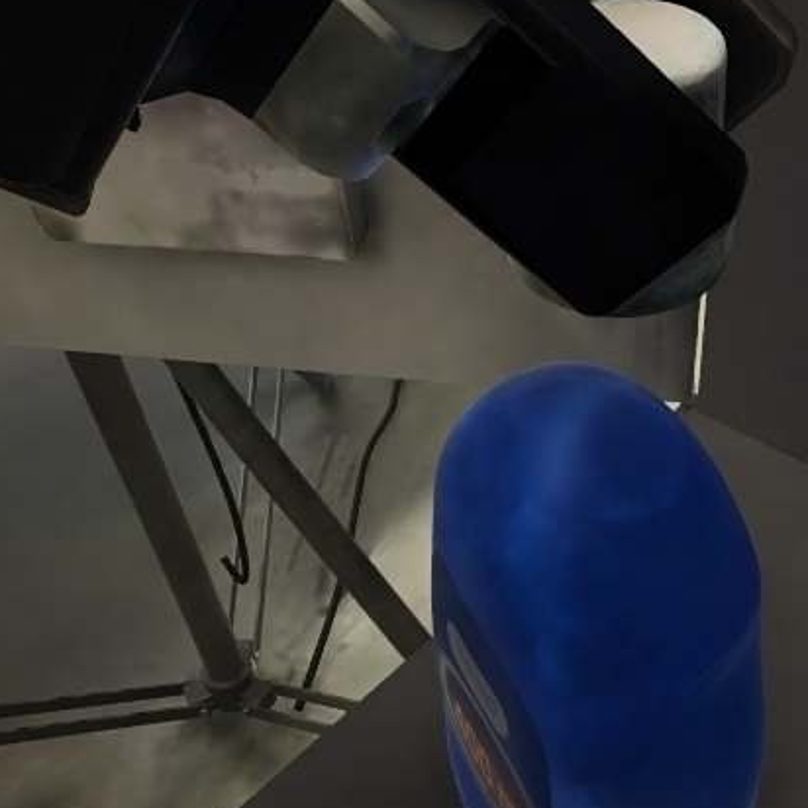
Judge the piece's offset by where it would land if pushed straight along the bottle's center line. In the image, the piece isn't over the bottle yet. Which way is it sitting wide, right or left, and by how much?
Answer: Right, 4.7 mm
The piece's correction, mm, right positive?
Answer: -4.7 mm
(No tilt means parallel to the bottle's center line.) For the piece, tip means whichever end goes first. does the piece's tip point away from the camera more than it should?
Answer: yes
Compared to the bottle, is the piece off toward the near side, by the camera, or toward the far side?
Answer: Toward the near side, 2.5 mm.
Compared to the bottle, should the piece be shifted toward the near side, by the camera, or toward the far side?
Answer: Toward the far side, 2.5 mm.
